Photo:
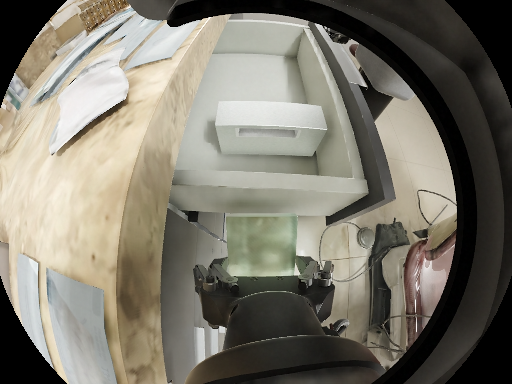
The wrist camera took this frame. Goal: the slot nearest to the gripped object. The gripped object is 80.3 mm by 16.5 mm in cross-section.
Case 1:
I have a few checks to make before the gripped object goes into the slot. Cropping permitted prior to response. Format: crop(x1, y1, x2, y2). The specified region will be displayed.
crop(160, 110, 400, 350)
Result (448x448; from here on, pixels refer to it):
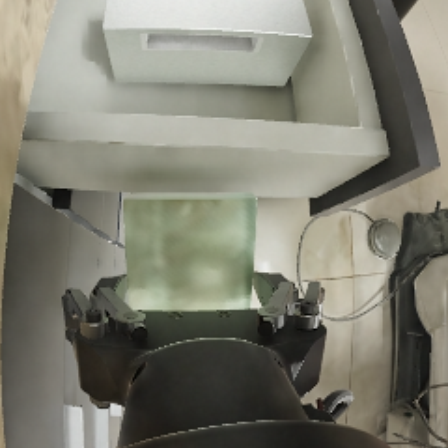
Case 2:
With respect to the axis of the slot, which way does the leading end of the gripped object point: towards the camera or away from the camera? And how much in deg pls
Towards, 26°
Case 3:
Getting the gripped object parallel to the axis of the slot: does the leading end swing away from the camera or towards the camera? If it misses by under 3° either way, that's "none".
Away
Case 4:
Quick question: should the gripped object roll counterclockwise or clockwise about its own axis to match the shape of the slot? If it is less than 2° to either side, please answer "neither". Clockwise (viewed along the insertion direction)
Clockwise
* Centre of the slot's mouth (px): [202, 42]
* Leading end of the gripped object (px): [190, 195]
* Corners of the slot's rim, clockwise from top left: [146, 34], [258, 37], [253, 51], [147, 48]
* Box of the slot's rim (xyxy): [146, 34, 258, 51]
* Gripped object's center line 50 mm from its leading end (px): [190, 270]
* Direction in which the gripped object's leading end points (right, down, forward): [-0.01, -0.99, -0.11]
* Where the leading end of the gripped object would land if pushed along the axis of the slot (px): [187, 42]
